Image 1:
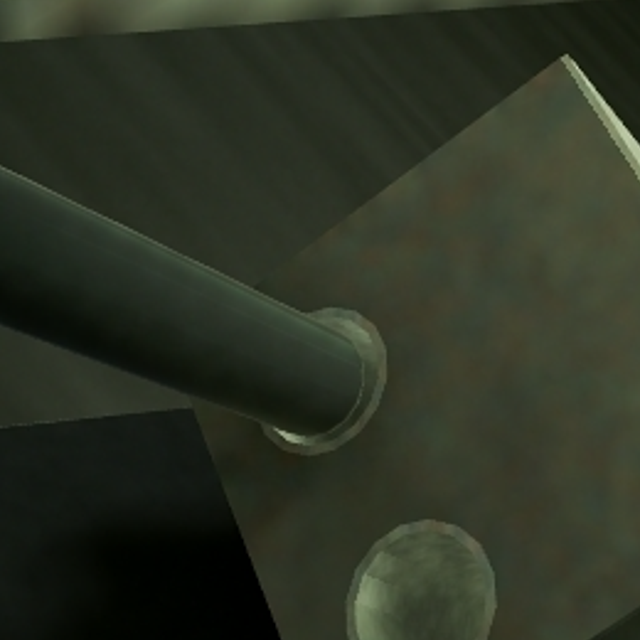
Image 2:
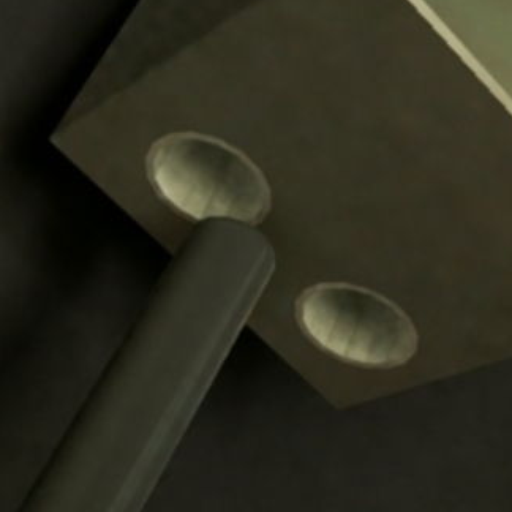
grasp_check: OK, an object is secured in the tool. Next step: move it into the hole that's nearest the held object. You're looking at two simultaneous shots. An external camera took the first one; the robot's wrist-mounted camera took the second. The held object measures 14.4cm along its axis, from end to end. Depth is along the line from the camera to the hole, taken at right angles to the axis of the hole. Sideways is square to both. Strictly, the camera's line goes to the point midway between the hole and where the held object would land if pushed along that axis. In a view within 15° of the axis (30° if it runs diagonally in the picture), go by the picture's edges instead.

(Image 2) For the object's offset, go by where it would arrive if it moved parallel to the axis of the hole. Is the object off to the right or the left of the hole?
It's off to the right.

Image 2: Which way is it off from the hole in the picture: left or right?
Right

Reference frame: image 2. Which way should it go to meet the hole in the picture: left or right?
Left

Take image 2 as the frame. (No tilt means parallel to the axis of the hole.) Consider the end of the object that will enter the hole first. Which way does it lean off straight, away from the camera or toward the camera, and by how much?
Toward the camera, 5°

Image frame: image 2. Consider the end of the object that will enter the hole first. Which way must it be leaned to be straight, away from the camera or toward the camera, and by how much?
Away from the camera, 5°

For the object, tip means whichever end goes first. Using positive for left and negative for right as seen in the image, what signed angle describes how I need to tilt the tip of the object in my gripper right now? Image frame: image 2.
3°

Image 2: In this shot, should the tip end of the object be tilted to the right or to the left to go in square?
It should be tilted to the left.

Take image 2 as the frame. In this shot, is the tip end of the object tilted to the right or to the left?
It's tilted to the right.
